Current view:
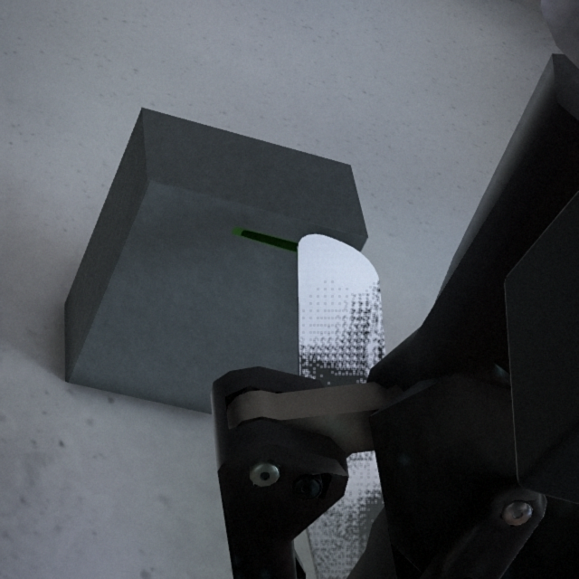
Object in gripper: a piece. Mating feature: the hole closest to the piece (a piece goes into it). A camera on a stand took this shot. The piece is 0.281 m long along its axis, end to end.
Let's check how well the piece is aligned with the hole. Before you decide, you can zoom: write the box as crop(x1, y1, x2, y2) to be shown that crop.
crop(130, 150, 450, 470)
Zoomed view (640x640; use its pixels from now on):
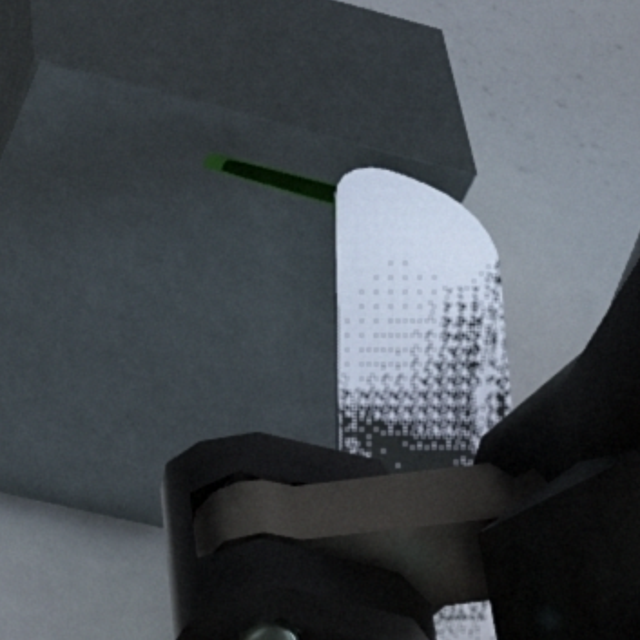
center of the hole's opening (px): [312, 189]
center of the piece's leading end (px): [415, 182]

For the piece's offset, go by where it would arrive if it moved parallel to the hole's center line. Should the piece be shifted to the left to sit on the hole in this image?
Yes
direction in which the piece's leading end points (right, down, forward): [-0.01, -0.64, 0.77]

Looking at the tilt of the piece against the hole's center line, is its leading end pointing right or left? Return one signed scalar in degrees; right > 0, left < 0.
5.7

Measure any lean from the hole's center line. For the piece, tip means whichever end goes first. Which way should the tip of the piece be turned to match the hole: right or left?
Left
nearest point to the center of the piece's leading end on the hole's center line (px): [320, 230]

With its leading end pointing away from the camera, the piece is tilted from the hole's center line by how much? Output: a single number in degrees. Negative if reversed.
-1.0

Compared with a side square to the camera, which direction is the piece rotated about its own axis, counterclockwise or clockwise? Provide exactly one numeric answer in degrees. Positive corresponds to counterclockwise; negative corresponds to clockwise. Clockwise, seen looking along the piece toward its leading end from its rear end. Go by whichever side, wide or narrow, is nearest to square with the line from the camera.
-31.6
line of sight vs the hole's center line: 36.8°
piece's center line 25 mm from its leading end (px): [420, 287]

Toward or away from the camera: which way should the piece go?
Away from the camera
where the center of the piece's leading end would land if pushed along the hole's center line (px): [406, 141]
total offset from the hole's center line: 16.7 mm
